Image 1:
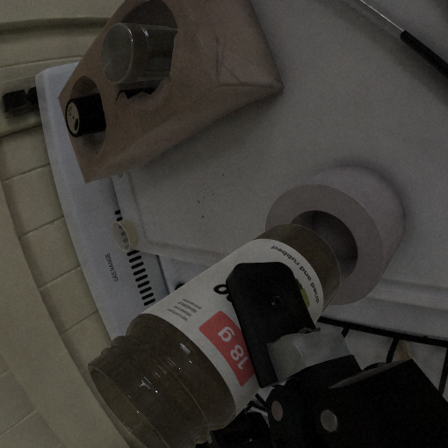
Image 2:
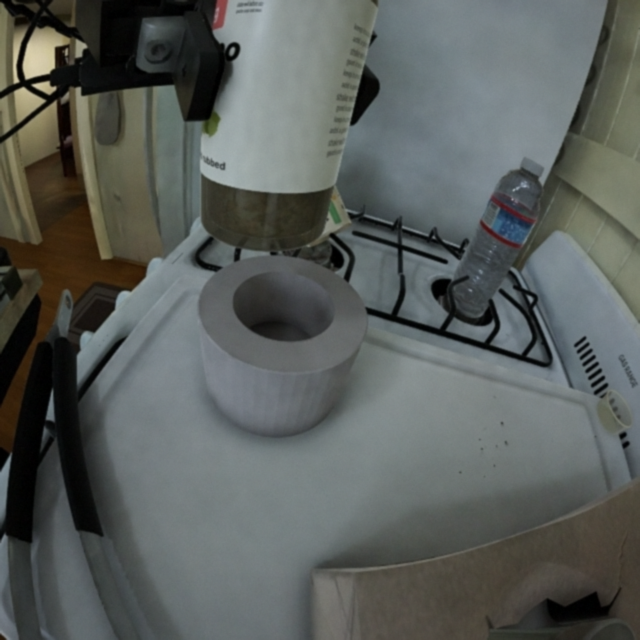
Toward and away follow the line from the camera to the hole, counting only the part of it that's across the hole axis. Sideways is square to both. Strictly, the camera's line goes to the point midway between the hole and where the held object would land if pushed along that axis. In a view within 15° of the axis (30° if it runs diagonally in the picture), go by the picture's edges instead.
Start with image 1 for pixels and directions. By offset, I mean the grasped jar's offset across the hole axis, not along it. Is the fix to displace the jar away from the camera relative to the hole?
Yes
